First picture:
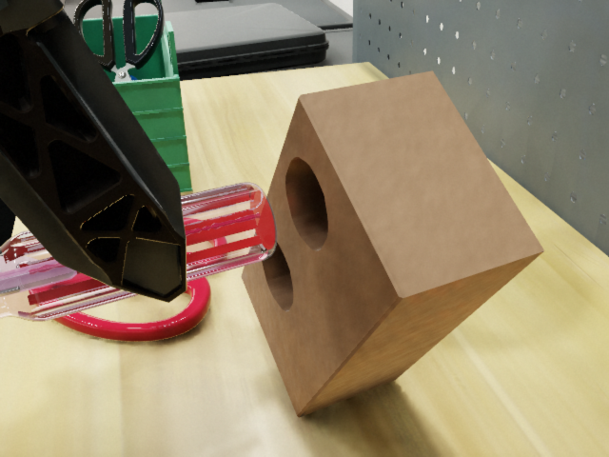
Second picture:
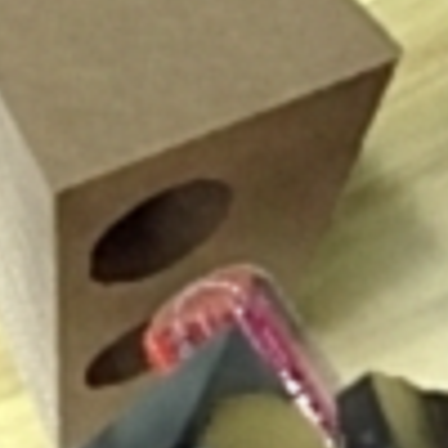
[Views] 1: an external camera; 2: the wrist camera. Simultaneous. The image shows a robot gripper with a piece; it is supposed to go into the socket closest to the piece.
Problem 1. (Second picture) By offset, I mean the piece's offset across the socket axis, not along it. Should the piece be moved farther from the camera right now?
No
